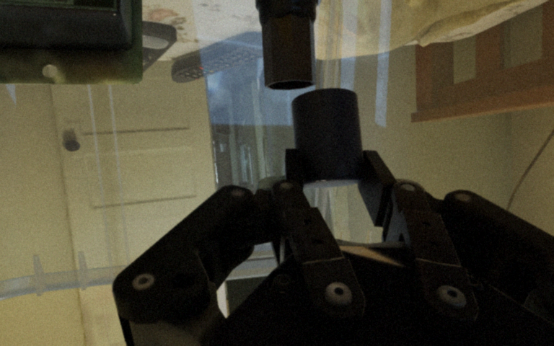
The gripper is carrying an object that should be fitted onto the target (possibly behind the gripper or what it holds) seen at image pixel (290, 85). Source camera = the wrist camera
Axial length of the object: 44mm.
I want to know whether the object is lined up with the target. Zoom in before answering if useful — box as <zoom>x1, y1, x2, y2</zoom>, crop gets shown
<zoom>210, 40, 450, 280</zoom>
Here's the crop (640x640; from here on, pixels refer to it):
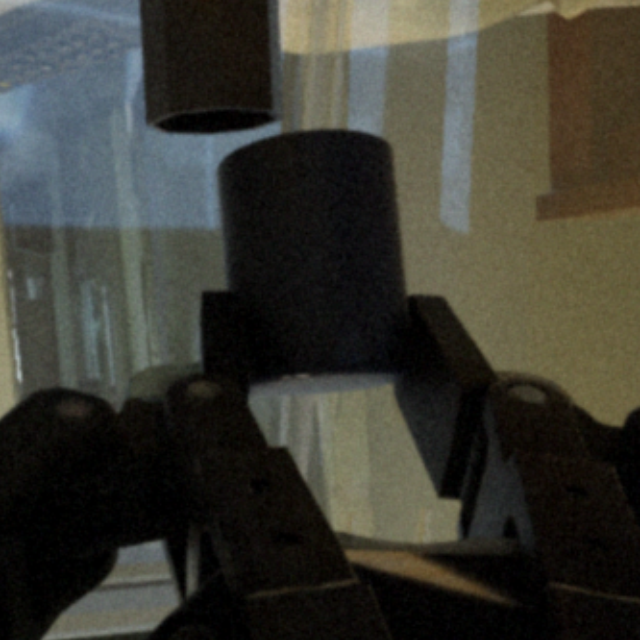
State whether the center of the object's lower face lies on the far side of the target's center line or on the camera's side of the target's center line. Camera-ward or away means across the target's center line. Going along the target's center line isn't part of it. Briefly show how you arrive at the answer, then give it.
Leading end at (303, 164), target at (215, 122)
Gap along the axis ≈ 11.5 mm
Pushed straight on, it lands at (301, 105)
Its miss has a component of 10.4 px towards the camera
Scale that way ≈ 0.97 px/mm
Offset = 10.4 / 0.97 = 10.7 mm
Final answer: Camera's side
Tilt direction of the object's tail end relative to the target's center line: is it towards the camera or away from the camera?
Towards
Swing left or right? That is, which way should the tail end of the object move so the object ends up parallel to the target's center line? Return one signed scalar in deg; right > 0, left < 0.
-2
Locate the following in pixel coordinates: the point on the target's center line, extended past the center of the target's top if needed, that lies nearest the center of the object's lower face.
(217, 177)
